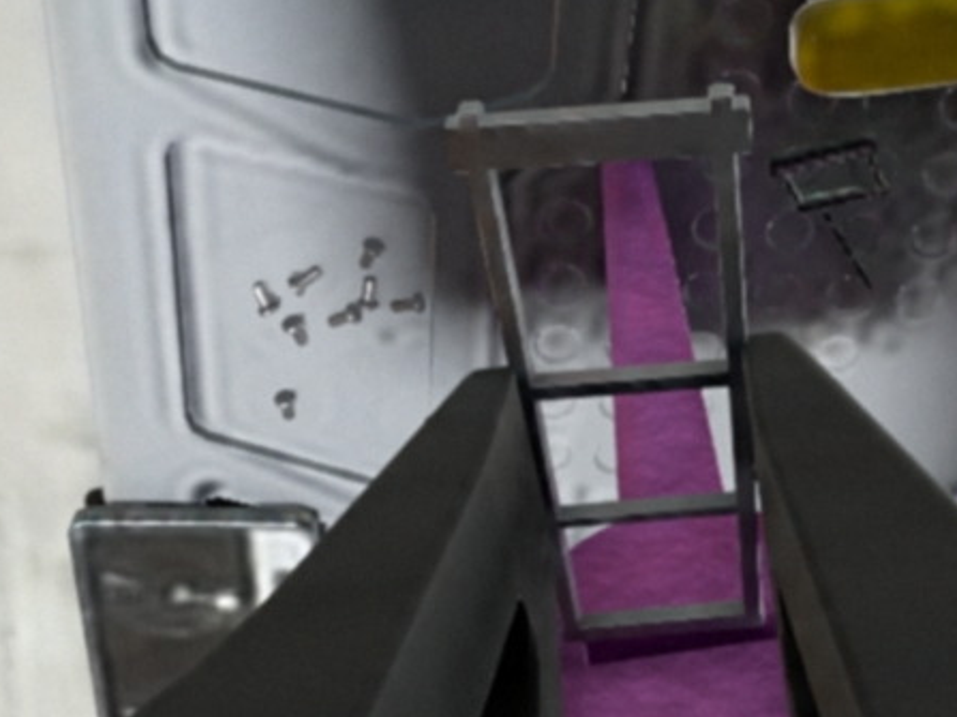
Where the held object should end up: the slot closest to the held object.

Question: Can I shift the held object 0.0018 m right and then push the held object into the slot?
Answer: No. Turn the held object 7° counterclockwise, as seen from its tail end. Then make that move, and slide it straight in.
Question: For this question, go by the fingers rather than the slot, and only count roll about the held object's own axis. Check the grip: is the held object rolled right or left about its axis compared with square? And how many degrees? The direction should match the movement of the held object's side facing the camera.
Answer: Left, 5°
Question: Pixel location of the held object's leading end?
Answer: [664, 633]
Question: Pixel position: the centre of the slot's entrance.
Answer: [690, 637]
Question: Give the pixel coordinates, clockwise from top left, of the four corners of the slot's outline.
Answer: [583, 639], [794, 609], [799, 635], [585, 666]
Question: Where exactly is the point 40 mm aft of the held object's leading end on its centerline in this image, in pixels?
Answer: [593, 135]
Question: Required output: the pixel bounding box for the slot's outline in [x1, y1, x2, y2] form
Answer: [583, 609, 799, 666]
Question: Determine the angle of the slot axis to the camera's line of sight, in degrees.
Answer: 41°
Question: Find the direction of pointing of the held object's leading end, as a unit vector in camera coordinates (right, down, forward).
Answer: [0.11, 0.83, 0.55]
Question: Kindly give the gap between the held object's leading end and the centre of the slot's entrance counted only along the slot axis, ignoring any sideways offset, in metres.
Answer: 0.0011 m
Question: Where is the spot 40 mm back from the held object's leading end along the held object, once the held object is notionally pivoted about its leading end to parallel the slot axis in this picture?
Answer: [582, 140]
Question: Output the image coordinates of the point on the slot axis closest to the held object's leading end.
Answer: [688, 627]
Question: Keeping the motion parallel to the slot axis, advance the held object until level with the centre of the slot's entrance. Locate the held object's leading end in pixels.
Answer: [665, 643]
